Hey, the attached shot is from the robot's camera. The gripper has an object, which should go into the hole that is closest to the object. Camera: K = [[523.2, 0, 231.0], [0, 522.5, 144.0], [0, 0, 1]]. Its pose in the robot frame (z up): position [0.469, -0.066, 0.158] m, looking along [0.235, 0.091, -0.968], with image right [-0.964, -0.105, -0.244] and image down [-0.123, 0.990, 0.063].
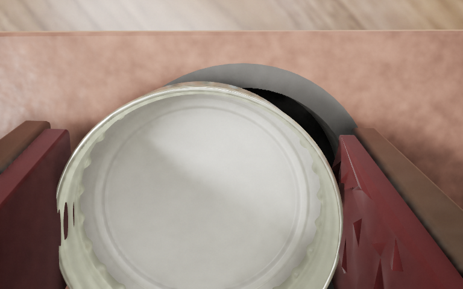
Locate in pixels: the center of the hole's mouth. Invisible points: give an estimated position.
[240, 206]

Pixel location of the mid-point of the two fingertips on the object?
[201, 197]

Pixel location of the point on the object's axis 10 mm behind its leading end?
[199, 222]

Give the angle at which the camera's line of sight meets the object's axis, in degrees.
17.6 deg

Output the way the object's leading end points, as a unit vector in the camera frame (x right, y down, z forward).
[-0.03, -0.20, 0.98]

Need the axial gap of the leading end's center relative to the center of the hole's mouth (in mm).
4 mm

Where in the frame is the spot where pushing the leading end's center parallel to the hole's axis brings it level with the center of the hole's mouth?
[199, 194]

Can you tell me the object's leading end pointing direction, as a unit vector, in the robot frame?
[0.28, -0.10, -0.95]

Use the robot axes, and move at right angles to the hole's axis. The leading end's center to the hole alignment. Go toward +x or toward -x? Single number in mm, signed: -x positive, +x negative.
6

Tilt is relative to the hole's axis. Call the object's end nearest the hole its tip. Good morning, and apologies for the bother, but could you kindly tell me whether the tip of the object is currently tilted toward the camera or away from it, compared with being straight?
Away

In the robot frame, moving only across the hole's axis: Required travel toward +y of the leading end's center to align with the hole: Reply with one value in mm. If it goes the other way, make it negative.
2

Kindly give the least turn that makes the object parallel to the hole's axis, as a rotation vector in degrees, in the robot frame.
[-1, -7, 0]

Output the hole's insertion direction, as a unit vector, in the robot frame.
[0.40, -0.11, -0.91]

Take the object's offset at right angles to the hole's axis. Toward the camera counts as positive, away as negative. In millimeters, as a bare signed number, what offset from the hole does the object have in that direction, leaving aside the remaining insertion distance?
5

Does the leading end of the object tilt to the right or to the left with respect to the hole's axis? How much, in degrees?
Right, 5.8 deg

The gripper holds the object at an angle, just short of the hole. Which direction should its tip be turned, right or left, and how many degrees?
Left, 5.8 degrees

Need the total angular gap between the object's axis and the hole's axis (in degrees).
6.9 deg
